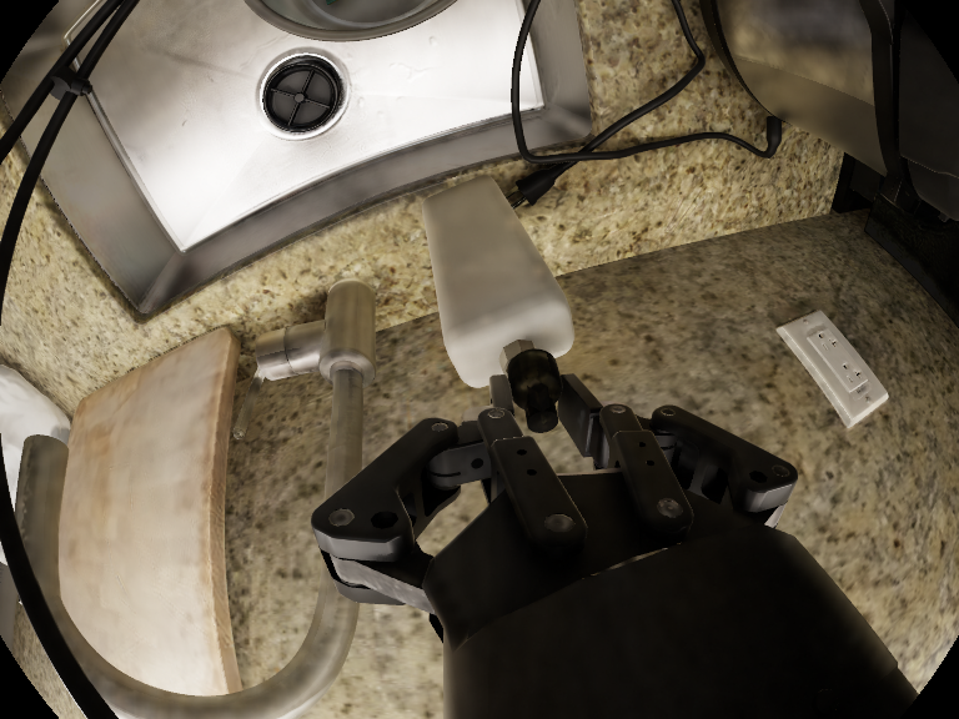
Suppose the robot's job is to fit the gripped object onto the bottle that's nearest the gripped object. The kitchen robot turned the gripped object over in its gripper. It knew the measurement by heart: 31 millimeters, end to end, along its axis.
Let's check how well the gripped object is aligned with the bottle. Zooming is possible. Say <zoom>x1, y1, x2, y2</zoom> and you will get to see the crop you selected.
<zoom>480, 310, 630, 460</zoom>
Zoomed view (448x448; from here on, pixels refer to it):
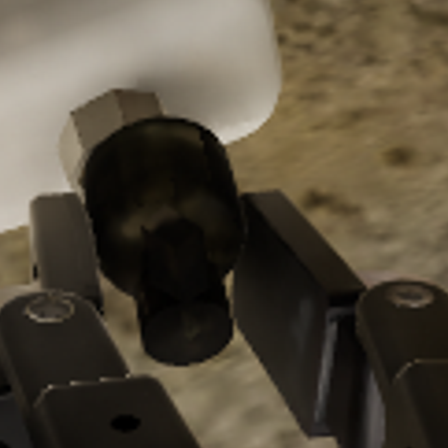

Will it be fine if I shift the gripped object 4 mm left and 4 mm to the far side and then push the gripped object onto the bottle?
Not yet. Swing the gripped object's tail end 6.1° right and 5.2° to the far side, pivoting on its leading end. Then make that move, and push it straight on.
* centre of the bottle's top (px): (128, 171)
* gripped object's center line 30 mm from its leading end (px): (187, 334)
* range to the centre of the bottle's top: 18.1 cm
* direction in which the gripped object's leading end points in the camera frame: [-0.05, -0.69, 0.72]
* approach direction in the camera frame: [-0.18, -0.72, 0.67]
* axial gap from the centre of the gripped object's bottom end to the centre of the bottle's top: 6 mm
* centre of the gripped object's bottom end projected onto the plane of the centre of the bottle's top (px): (145, 148)
